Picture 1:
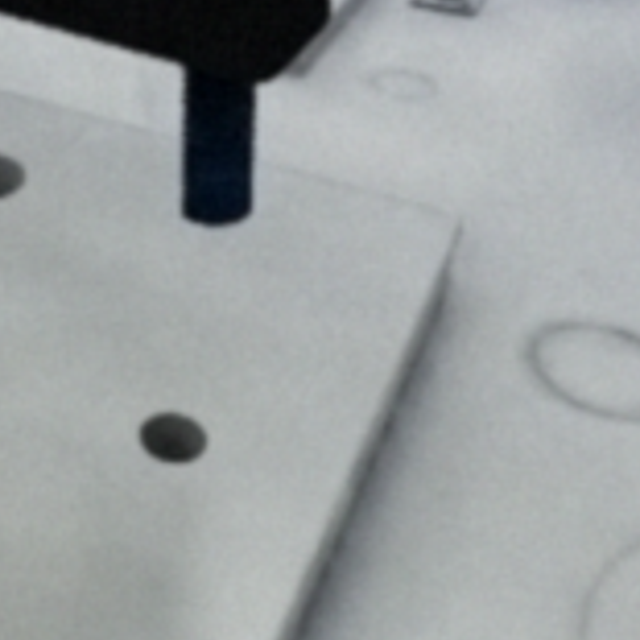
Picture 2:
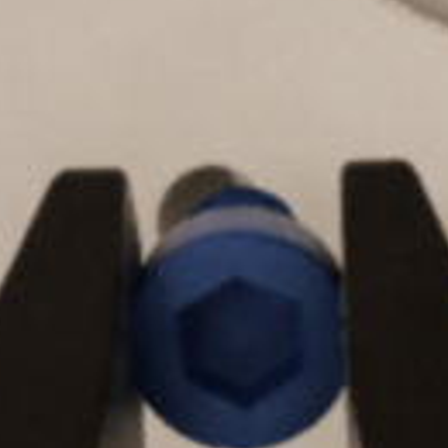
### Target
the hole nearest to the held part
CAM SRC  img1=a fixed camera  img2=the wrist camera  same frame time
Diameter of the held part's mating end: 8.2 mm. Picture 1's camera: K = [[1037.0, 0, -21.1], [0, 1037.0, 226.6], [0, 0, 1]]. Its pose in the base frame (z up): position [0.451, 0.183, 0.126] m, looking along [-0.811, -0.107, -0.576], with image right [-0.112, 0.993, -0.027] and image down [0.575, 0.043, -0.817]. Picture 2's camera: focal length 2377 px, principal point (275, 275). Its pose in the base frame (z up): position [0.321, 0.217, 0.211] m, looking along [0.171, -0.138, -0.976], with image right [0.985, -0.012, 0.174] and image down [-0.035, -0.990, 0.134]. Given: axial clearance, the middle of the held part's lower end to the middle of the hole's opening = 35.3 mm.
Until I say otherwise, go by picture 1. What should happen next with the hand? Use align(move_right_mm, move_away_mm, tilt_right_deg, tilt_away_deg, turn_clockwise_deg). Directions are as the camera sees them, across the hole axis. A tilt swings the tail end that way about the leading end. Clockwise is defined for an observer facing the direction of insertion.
align(-2.0, -3.6, 5, -9, 0)
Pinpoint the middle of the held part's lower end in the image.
(216, 212)
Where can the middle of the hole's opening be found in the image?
(173, 437)
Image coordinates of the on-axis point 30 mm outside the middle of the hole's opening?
(193, 262)
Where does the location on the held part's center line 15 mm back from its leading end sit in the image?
(219, 92)
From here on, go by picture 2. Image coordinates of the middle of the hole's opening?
(212, 220)
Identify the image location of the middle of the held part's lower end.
(242, 245)
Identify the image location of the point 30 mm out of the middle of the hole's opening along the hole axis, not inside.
(276, 268)
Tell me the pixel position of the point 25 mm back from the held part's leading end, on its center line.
(240, 331)
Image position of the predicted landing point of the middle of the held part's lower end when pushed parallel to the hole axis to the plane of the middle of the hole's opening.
(172, 192)
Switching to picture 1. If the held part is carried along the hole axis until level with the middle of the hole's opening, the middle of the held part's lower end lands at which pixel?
(190, 420)
